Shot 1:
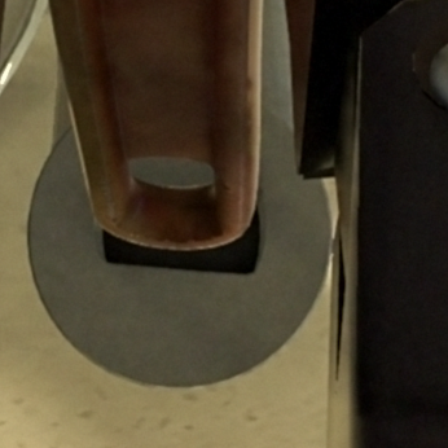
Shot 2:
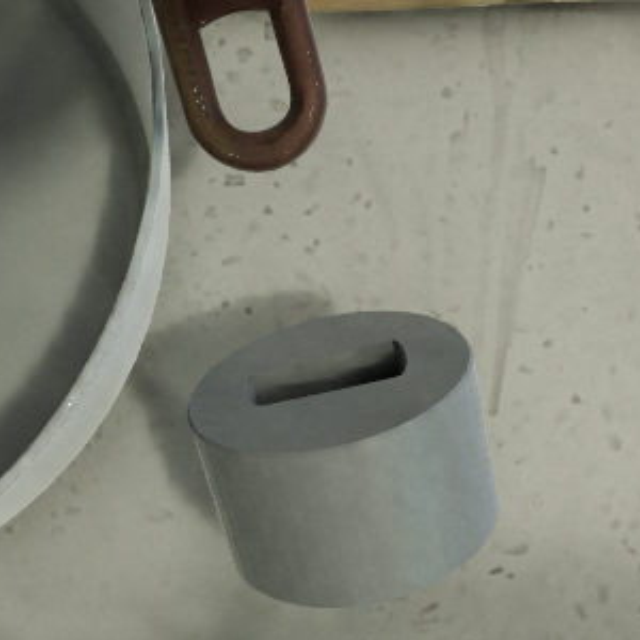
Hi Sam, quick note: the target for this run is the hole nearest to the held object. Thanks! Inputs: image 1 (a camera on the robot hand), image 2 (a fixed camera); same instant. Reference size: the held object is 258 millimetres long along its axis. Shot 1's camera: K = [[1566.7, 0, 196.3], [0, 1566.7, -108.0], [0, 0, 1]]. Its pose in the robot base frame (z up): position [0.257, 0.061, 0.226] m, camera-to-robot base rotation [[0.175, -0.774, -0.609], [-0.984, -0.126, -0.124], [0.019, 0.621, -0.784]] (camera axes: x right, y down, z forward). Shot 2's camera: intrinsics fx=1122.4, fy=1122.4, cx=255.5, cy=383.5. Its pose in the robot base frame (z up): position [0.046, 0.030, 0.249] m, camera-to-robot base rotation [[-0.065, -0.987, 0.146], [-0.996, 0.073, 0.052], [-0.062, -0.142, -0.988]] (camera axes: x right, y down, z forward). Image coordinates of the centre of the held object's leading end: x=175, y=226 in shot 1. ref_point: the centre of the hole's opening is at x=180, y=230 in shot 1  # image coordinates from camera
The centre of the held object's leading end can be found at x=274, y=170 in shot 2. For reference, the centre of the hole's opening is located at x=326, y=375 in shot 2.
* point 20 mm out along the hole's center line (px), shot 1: x=178, y=218
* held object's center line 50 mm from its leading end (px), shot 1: x=164, y=45
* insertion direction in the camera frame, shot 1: [0.00, 0.29, 0.96]
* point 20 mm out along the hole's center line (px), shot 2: x=298, y=260
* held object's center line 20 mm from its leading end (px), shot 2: x=237, y=30
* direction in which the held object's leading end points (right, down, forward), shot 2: [0.26, 0.95, 0.16]
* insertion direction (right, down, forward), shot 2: [0.24, 0.87, 0.44]
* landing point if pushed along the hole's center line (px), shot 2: x=327, y=381
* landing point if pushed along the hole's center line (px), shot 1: x=178, y=245
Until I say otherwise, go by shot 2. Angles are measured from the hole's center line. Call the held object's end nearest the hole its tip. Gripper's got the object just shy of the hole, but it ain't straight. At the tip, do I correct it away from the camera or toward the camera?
Away
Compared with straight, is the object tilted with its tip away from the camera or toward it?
It's tilted with its tip toward the camera.
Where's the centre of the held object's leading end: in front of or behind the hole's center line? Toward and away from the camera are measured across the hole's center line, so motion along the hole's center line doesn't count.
in front
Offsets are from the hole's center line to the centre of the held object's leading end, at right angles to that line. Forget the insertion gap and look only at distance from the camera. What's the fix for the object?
Move it away from the camera.
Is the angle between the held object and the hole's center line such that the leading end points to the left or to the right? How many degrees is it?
right, 1°
